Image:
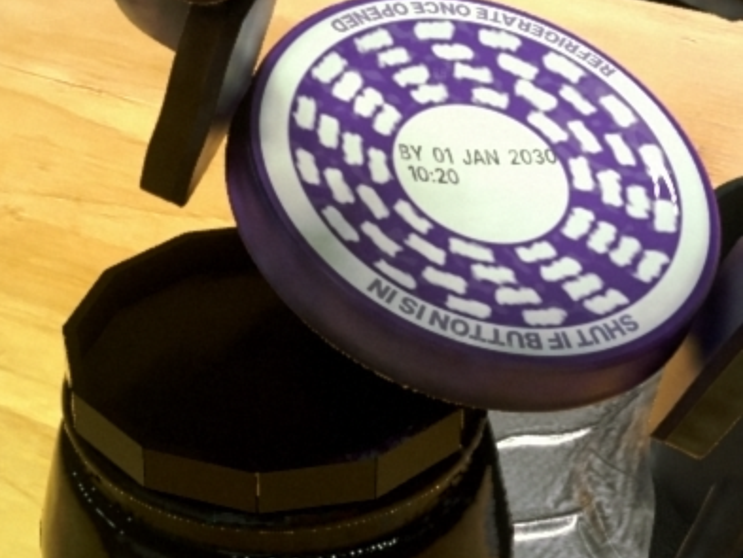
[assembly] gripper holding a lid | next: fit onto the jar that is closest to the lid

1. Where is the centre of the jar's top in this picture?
(272, 334)

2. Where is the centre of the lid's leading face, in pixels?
(463, 205)

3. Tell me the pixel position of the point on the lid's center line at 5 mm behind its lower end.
(475, 181)

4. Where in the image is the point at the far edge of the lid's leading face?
(476, 38)

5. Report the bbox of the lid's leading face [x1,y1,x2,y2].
[223, 28, 700, 414]

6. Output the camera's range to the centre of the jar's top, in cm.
26.3 cm

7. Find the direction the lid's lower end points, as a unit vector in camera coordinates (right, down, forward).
[-0.19, 0.66, 0.73]

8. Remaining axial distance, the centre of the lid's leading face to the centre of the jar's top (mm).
21.1 mm

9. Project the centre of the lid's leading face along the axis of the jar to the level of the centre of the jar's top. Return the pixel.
(458, 332)

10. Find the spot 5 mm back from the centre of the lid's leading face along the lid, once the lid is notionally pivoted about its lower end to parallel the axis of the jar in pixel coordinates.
(465, 173)

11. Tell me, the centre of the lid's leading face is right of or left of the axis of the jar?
Right

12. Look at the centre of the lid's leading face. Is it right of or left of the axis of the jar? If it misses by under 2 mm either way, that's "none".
Right

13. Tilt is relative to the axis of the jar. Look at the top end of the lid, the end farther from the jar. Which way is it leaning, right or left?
Right

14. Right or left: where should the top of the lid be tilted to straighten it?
left

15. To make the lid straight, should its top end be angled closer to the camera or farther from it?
It should be angled farther from the camera.

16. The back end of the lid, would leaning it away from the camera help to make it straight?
Yes
